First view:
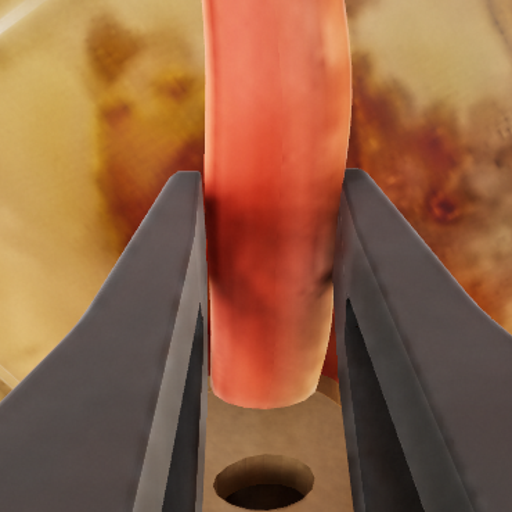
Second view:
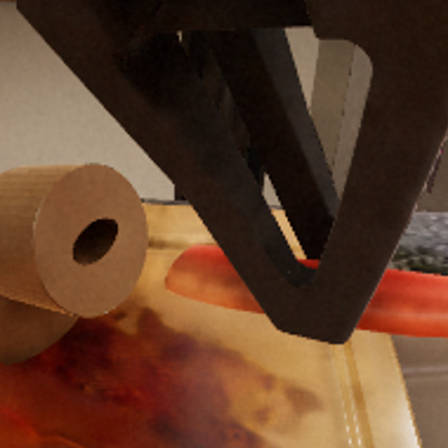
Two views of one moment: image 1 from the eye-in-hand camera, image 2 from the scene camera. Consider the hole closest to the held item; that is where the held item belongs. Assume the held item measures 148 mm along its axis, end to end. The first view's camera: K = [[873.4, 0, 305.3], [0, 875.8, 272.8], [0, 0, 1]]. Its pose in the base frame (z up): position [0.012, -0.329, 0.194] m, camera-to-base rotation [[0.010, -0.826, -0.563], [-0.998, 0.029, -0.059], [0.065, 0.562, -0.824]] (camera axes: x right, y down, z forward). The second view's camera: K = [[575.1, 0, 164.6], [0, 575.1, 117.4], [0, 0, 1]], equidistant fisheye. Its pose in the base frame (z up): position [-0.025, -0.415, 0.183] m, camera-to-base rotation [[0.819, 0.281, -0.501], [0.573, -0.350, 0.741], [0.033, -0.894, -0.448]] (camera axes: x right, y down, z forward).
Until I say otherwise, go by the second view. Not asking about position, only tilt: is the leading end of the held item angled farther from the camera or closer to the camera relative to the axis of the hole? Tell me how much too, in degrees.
closer, 2°

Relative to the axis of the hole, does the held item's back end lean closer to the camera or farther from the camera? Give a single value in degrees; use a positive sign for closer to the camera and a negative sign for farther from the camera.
-2

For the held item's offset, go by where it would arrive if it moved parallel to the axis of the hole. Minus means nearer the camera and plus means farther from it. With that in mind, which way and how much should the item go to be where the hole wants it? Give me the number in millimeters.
-2.6 mm

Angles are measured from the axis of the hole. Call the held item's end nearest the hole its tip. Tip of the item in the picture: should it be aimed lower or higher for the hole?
lower

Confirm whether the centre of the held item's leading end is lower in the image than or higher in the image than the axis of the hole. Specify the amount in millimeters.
lower, 4.4 mm

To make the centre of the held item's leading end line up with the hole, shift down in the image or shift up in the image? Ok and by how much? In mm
up, 4.4 mm
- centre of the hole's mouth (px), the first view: (264,481)
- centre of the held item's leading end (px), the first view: (268,389)
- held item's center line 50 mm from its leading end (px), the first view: (276,148)
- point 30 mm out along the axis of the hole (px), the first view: (266,409)
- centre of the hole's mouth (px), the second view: (96,240)
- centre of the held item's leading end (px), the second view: (179,268)
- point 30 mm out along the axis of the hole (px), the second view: (188,249)
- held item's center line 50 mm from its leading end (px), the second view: (395,301)
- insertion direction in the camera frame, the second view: [-0.76, 0.08, 0.65]
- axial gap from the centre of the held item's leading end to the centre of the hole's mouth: 25.9 mm
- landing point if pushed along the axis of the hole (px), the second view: (101,258)
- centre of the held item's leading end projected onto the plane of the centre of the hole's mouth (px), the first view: (265,453)
